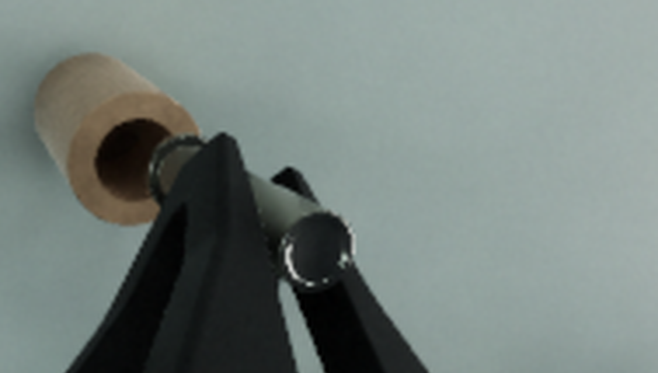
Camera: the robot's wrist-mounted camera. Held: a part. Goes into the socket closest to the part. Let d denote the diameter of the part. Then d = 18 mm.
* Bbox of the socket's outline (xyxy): [95, 118, 179, 201]
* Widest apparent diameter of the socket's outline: 87 px
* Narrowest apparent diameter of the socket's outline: 79 px
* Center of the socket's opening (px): (138,160)
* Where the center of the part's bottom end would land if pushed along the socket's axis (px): (166,156)
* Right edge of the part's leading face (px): (221,167)
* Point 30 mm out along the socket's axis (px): (178,205)
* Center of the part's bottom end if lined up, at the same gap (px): (153,178)
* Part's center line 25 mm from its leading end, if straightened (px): (224,212)
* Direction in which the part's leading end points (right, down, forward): [-0.38, -0.18, 0.91]
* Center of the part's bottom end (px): (183,172)
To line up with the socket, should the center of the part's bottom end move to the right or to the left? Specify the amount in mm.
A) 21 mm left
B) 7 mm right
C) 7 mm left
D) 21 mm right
C
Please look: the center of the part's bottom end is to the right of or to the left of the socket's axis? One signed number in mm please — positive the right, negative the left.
7
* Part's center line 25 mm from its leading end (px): (225,197)
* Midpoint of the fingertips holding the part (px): (241,167)
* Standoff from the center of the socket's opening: 13 mm
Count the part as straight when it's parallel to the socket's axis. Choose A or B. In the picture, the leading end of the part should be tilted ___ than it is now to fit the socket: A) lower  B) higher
B
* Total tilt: 7.1°
